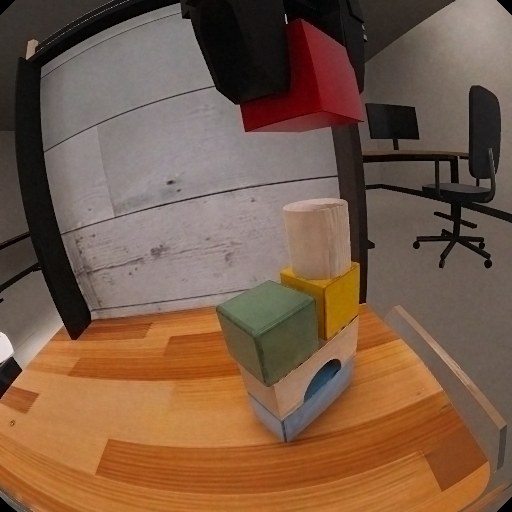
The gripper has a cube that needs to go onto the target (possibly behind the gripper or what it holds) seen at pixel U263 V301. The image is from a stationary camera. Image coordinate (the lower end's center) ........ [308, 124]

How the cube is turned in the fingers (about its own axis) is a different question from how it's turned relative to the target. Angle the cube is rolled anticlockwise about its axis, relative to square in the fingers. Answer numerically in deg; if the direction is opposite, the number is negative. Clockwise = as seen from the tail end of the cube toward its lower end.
8
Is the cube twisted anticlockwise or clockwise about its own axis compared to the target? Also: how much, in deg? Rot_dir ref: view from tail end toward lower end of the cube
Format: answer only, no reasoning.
8 deg anticlockwise
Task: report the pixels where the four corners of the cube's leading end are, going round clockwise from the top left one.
[244, 132], [322, 110], [364, 121], [299, 132]
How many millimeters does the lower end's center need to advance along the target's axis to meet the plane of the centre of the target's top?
62 mm
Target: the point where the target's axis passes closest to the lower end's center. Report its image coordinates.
[234, 134]
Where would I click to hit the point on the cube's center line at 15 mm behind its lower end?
[300, 82]
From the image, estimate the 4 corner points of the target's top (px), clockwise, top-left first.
[213, 304], [269, 277], [317, 295], [255, 335]
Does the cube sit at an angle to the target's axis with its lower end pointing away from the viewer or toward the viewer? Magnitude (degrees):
1 deg away
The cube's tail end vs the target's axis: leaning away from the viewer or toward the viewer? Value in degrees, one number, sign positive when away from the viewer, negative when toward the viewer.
-1
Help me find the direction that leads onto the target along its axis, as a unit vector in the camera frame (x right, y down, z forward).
[0.16, 0.93, 0.34]
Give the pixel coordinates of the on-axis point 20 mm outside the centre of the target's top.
[255, 253]
